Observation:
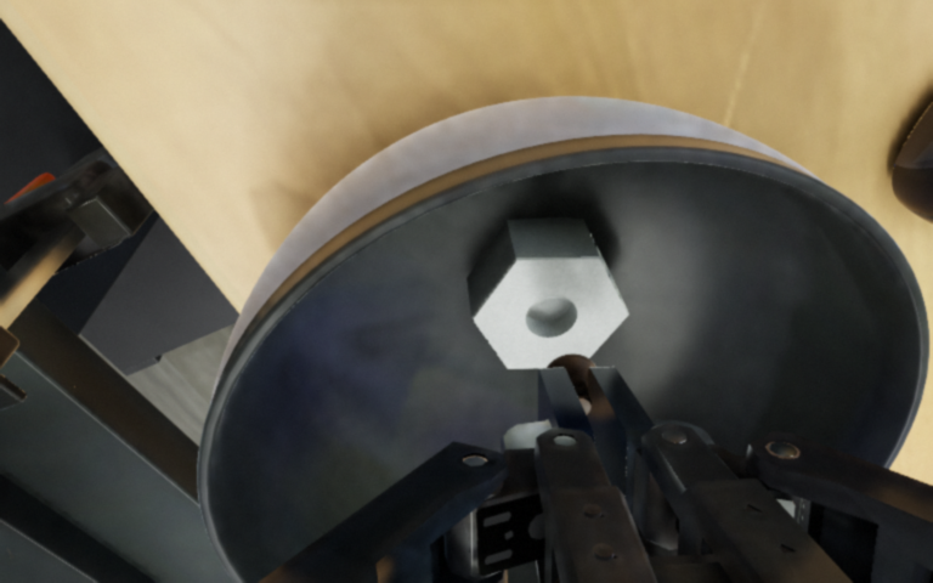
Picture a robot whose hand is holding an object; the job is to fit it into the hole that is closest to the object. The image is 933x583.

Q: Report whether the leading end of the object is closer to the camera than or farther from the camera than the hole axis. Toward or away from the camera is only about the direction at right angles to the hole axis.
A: Farther
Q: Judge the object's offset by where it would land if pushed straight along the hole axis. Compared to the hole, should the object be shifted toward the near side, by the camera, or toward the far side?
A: Toward the near side, 4 mm.
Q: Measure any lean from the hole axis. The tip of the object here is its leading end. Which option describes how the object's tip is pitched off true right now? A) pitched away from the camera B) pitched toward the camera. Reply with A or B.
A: A
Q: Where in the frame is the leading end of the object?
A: (570, 375)
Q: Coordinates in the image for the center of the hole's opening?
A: (551, 317)
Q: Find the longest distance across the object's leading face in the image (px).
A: 55
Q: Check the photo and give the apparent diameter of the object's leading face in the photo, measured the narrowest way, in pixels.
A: 43
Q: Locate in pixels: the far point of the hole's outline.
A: (557, 336)
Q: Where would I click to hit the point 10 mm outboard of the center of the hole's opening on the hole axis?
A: (557, 337)
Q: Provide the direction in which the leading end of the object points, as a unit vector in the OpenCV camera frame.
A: [-0.02, -0.50, 0.87]
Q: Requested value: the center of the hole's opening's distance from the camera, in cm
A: 19.5 cm
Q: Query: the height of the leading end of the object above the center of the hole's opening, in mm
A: 23
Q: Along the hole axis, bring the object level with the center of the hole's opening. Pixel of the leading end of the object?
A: (555, 325)
